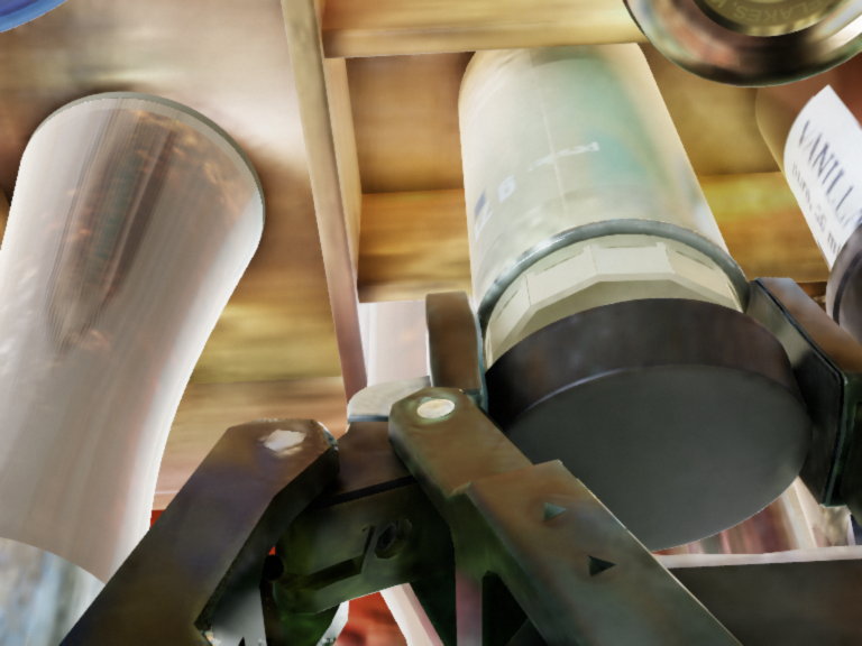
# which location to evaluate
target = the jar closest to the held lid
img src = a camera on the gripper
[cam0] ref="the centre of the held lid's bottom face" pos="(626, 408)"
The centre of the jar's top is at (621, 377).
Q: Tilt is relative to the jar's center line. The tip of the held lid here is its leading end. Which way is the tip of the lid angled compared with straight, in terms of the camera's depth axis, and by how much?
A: Toward the camera, 8.5°

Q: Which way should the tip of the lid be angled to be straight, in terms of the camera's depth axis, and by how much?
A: Away from the camera, 8.5°

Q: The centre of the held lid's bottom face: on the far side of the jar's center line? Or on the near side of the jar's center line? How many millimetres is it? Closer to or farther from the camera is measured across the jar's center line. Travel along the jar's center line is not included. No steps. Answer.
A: Near side, 2.6 mm

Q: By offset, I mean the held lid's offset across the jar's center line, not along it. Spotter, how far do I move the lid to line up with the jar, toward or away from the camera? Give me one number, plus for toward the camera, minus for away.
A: -2.6 mm
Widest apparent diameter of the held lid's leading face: 328 px
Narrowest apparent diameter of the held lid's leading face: 191 px
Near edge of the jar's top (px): (596, 274)
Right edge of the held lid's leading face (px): (791, 372)
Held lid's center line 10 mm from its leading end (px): (639, 462)
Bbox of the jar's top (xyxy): [490, 272, 755, 466]
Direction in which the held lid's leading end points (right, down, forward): [-0.06, -0.74, 0.67]
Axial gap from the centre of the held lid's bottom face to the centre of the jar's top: 9.9 mm
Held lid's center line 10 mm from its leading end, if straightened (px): (638, 456)
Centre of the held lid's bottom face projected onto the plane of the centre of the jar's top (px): (616, 366)
